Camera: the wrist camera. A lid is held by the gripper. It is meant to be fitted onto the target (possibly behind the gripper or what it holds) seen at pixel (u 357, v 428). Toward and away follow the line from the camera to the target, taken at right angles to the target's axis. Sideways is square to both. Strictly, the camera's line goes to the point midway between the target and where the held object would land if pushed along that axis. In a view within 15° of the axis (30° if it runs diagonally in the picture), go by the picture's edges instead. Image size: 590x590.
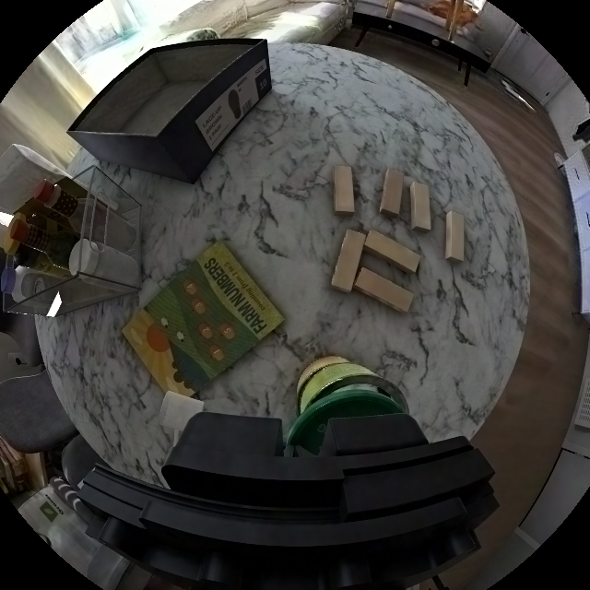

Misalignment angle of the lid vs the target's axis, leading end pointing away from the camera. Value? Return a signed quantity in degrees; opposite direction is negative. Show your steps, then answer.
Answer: If it were straight, the lid would be seen about 31° from end-on
It's seen about 34° from end-on
Its rear end leans 34 - 31 = 3° away from the camera, so its leading end points toward the camera
So: -3

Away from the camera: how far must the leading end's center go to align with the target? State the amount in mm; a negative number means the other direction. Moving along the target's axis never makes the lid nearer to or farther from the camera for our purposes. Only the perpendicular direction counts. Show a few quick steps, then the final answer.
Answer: Leading end at (350, 447), target at (357, 428)
Gap along the axis ≈ 14.1 mm
Pushed straight on, it lands at (346, 438)
Its miss has a component of 4.6 px away from the camera
Scale that way ≈ 1.13 px/mm
Offset = 4.6 / 1.13 = 4.1 mm
So: -4.1
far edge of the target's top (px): (376, 467)
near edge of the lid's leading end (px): (324, 396)
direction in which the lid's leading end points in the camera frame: [0.00, 0.09, 1.00]
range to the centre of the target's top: 18.9 cm
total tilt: 3°
